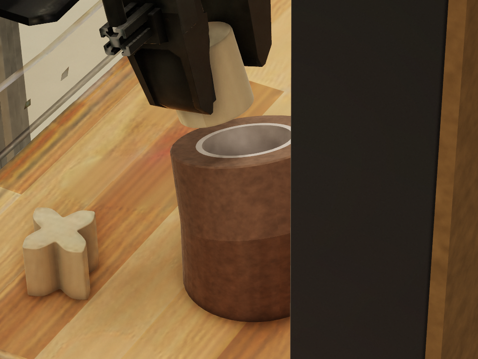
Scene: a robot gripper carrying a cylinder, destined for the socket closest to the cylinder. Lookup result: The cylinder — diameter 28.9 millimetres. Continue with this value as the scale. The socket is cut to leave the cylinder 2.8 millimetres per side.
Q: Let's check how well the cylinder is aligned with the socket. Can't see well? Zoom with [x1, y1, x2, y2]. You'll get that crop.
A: [160, 10, 380, 230]
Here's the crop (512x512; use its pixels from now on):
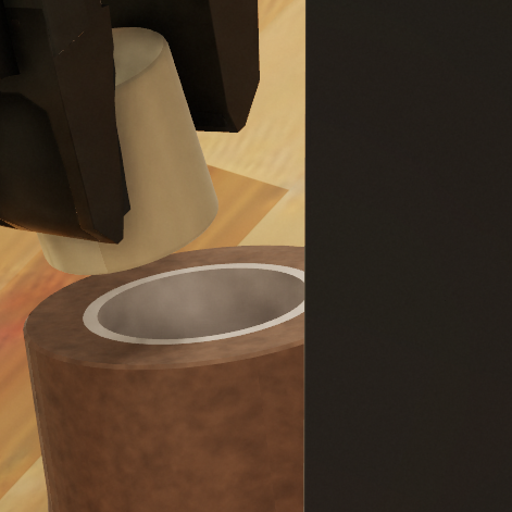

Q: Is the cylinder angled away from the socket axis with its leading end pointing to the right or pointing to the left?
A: Right

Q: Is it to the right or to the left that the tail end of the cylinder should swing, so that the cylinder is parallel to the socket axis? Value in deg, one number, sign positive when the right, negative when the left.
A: 9

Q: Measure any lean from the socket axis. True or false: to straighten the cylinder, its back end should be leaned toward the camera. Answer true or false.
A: false

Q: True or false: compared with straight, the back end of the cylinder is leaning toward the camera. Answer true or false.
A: true

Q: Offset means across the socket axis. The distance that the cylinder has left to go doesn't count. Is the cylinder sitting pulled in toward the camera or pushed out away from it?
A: Pulled in toward the camera, 8.9 mm.

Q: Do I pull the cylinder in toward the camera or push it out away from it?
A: Push it out away from the camera, 8.9 mm.
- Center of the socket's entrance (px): (202, 302)
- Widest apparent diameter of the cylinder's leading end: 182 px
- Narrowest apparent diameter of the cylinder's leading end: 70 px
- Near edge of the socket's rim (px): (207, 336)
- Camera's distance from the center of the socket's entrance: 68.7 cm
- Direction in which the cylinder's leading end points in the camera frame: [0.28, 0.86, 0.42]
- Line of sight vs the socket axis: 72°
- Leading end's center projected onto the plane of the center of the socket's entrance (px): (146, 328)
